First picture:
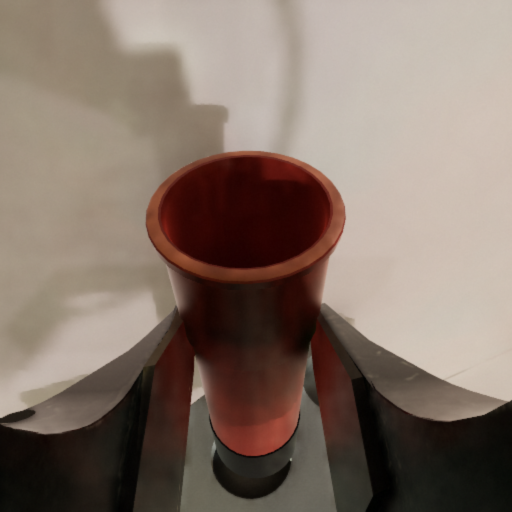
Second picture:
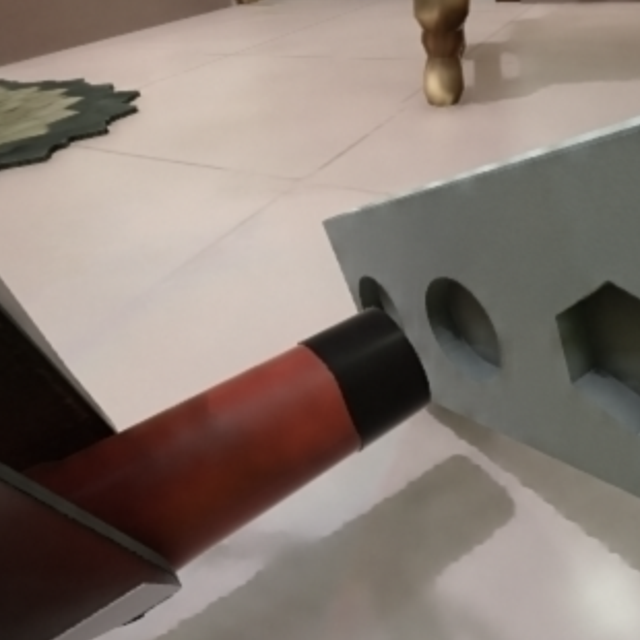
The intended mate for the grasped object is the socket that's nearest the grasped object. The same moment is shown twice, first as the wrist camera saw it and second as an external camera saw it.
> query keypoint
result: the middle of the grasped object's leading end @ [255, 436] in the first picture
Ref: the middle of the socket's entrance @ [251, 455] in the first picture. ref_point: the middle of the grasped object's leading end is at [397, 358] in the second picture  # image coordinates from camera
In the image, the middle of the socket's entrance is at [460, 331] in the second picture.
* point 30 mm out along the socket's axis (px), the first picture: [249, 429]
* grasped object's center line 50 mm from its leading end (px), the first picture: [253, 376]
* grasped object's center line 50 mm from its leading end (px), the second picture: [242, 447]
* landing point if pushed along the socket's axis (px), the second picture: [455, 326]
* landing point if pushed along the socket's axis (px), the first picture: [256, 455]
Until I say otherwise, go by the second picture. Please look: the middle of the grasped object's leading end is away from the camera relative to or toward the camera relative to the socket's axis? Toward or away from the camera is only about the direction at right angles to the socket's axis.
away
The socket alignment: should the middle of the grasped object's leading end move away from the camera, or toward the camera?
toward
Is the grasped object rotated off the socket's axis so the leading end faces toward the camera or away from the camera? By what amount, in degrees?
toward, 2°
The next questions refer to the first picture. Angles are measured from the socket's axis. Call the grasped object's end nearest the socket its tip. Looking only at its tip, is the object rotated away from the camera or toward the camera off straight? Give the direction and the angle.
Toward the camera, 2°
